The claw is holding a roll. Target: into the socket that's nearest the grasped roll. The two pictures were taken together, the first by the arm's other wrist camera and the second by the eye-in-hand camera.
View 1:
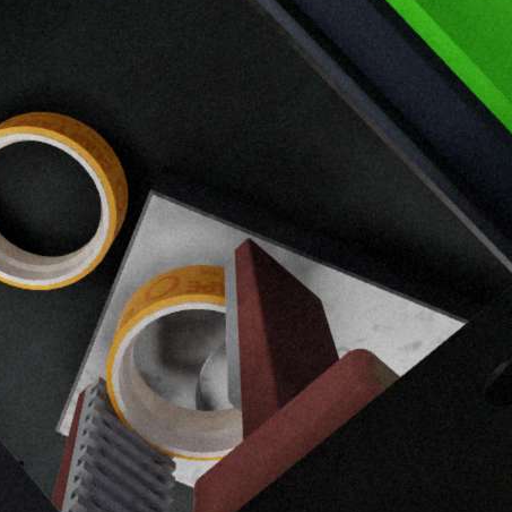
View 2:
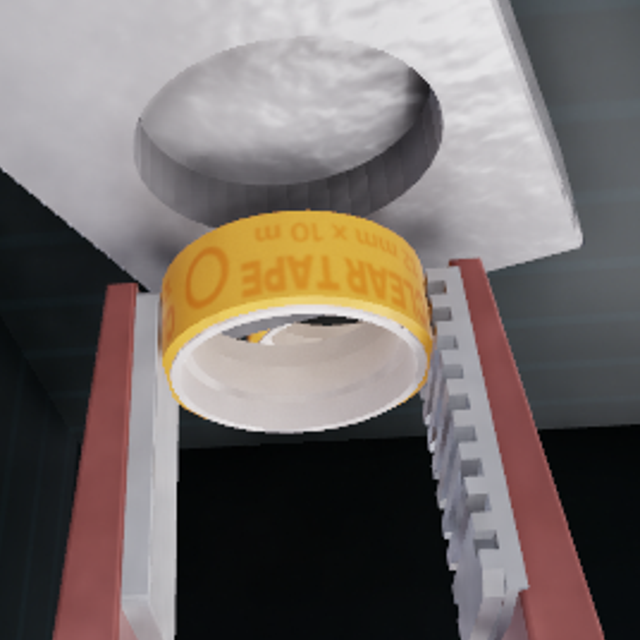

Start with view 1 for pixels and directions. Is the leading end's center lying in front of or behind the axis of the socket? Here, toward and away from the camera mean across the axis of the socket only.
in front
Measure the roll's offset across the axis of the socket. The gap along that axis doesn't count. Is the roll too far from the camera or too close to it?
Too close to the camera, by 13.0 mm.
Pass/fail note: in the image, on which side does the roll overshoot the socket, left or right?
Left
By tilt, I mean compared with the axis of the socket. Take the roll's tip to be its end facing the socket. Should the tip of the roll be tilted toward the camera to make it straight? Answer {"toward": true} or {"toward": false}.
{"toward": false}
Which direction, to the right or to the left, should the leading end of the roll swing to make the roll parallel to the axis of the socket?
right
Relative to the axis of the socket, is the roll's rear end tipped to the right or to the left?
right
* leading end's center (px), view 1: (205, 344)
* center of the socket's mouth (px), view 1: (283, 403)
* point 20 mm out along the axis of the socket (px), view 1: (278, 459)
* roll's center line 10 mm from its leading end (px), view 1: (201, 372)
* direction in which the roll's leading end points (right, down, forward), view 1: [0.05, -0.35, 0.94]
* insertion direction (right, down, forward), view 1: [0.10, -0.30, 0.95]
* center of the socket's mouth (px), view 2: (286, 150)
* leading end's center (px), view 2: (290, 287)
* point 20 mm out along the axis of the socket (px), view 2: (298, 300)
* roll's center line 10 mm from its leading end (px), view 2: (295, 352)
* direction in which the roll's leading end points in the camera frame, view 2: [0.00, -0.84, 0.54]
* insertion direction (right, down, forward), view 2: [-0.01, -0.88, 0.47]
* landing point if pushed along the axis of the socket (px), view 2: (287, 248)
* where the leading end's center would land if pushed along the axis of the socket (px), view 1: (209, 330)
